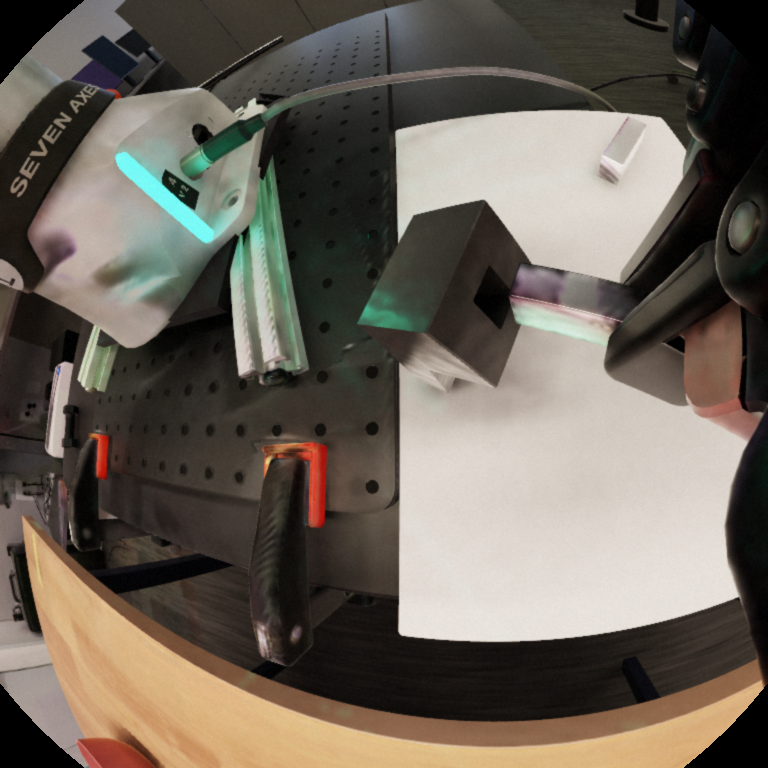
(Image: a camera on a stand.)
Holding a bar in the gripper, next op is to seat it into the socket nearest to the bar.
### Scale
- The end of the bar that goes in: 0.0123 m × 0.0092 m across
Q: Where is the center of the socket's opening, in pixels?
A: (495, 298)

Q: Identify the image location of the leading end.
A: (517, 293)

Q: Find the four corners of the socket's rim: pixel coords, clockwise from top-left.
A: (488, 263), (514, 295), (501, 331), (472, 301)

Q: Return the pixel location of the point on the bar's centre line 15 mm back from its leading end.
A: (584, 308)

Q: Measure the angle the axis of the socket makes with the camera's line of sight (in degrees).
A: 54

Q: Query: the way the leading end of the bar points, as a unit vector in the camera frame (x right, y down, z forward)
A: [-0.79, -0.28, 0.54]

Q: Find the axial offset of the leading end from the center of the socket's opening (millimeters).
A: 9

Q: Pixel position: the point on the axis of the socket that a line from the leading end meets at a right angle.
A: (525, 300)

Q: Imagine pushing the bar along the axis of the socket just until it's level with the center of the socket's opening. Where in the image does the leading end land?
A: (486, 291)

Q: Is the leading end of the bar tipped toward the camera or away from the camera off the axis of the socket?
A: toward

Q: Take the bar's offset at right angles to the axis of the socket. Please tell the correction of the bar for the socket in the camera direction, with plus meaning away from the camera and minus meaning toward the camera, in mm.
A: +4 mm

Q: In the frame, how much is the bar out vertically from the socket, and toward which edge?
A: 1 mm, toward the top edge

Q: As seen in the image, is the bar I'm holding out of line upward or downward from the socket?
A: upward

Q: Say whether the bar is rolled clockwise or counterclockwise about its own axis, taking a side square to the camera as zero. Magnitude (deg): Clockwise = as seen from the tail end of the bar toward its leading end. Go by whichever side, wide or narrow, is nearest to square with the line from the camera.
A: 30 deg clockwise

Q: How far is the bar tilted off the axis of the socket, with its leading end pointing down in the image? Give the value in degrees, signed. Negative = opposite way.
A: -8

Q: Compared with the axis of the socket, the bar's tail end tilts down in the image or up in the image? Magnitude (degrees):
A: 8 deg down
